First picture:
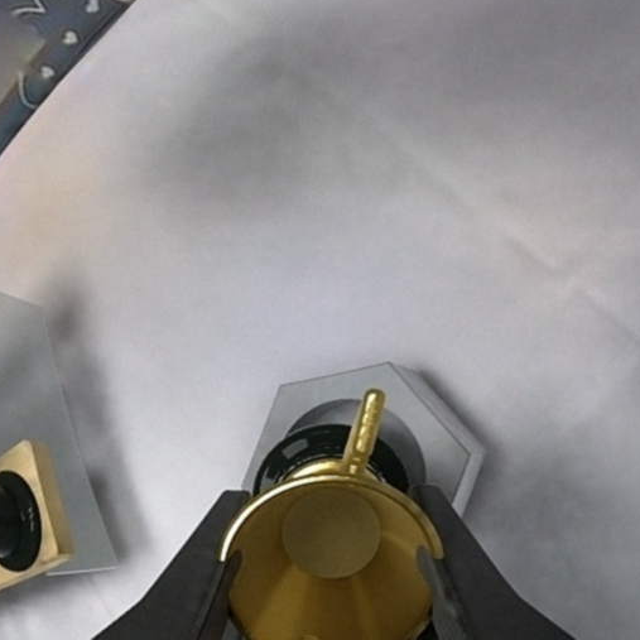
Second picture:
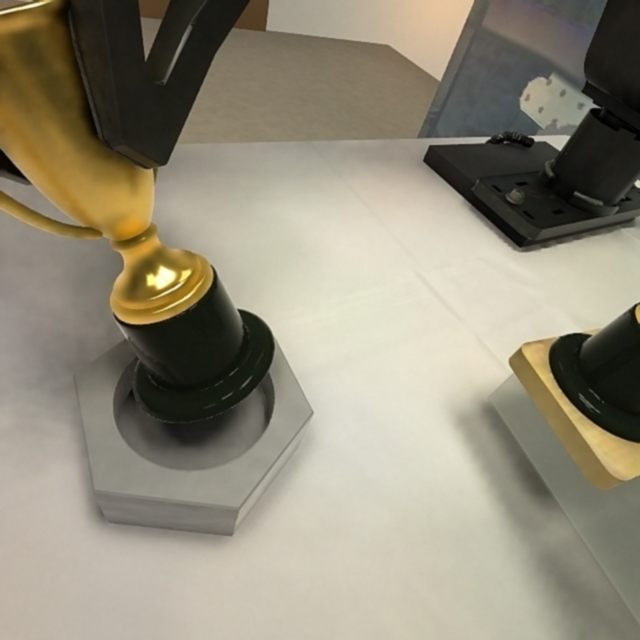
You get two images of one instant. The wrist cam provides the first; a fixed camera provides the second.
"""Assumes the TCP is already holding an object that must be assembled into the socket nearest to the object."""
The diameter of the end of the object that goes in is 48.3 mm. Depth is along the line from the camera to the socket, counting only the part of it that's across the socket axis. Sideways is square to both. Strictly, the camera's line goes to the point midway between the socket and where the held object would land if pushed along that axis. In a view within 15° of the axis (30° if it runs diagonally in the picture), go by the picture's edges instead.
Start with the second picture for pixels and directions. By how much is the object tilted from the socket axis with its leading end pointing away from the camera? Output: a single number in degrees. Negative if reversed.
-10
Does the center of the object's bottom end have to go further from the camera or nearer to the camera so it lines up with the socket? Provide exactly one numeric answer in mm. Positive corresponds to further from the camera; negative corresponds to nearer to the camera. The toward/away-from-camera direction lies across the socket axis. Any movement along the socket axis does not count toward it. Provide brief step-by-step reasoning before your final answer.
The second picture: leading end at [205, 360], socket at [198, 393]
The first picture: leading end at [331, 498], socket at [346, 476]
Let g be the gap along the axis, d the offset away from the second picture's camera, and s the offset to the right in the second picture
s ≈ 2.0 mm
In the second picture it looks 10.8 mm out along the axis: 0.5 g + 0.86 d - 0.01 s = 10.8
In the first picture it looks 6.1 mm across the axis (down is positive): 0.98 d + 0.17 s = 6.1
Solving: g = 11.5 mm, d = 5.9 mm
Final answer: -5.9
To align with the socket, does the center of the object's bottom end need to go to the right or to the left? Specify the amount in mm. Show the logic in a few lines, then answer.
Leading end at [205, 360], socket at [198, 393]
Gap along the axis ≈ 11.5 mm
Pushed straight in, it lands at [204, 379]
Its miss has a component of 5.9 px to the right
Scale that way ≈ 2.97 px/mm
Offset = 5.9 / 2.97 = 2.0 mm
Final answer: Left, 2.0 mm
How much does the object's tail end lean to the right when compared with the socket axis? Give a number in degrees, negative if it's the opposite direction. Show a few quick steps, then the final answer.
Leading end at [205, 360]
50 mm back along its center line: [131, 231]
If it were straight, that would be at [210, 244]
The difference has a component of 82.4 px to the left
At about 4.28 px/mm, that's 82.4 / 4.28 = 19.3 mm
Its tail end leans asin(19.3 / 50) = 23° that way, so its leading end points to the right
Final answer: -23
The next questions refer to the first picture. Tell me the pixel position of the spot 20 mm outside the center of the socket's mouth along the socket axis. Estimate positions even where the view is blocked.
[318, 480]
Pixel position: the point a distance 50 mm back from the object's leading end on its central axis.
[331, 525]
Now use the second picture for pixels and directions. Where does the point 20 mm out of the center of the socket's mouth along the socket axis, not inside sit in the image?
[199, 360]
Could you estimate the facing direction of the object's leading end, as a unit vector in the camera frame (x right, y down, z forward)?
[0.18, 0.72, 0.67]
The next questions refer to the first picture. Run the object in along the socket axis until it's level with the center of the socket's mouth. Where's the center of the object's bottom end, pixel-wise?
[346, 494]
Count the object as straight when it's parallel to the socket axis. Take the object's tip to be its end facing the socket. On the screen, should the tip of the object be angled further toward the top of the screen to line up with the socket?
No
